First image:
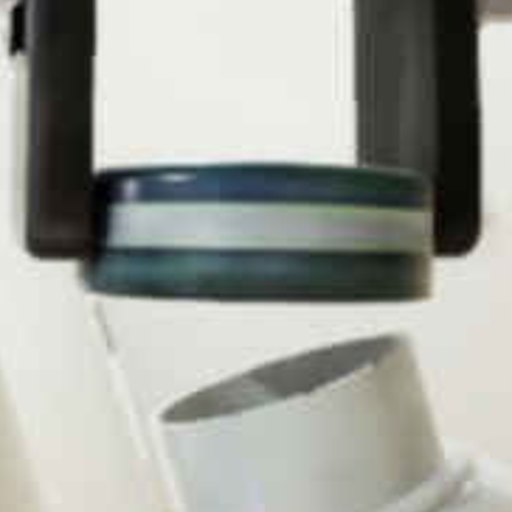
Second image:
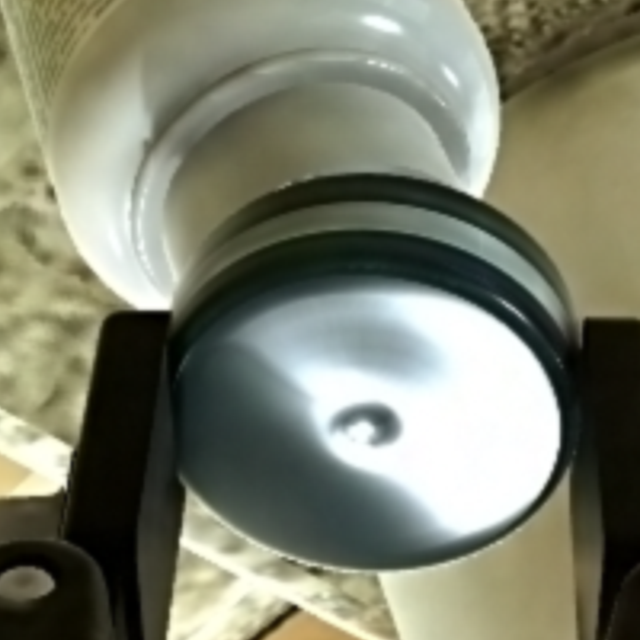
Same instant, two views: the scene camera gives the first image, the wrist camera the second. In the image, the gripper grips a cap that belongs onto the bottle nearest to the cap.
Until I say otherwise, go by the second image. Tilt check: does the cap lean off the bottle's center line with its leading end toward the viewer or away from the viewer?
Away
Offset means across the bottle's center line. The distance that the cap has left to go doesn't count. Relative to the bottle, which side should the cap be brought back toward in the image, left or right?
Left
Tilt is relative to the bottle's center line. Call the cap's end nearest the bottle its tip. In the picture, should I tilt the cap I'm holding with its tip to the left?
Yes
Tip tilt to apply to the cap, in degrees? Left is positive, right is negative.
+17°
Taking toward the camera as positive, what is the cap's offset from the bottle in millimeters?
1.5 mm
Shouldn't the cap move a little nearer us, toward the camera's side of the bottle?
No
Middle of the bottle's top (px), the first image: (278, 378)
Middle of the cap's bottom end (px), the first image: (253, 296)
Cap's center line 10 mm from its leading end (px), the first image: (255, 207)
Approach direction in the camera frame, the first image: [0.31, 0.95, -0.05]
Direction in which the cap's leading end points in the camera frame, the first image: [-0.02, 1.00, -0.02]
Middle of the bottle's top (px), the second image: (341, 290)
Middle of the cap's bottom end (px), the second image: (373, 340)
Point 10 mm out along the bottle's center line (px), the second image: (368, 353)
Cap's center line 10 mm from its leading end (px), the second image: (367, 406)
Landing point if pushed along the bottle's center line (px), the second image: (345, 276)
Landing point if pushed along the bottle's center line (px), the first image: (280, 380)
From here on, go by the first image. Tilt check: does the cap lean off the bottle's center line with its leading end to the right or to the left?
Left
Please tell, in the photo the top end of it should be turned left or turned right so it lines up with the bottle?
left
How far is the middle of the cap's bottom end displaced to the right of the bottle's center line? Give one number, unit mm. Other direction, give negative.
0.1
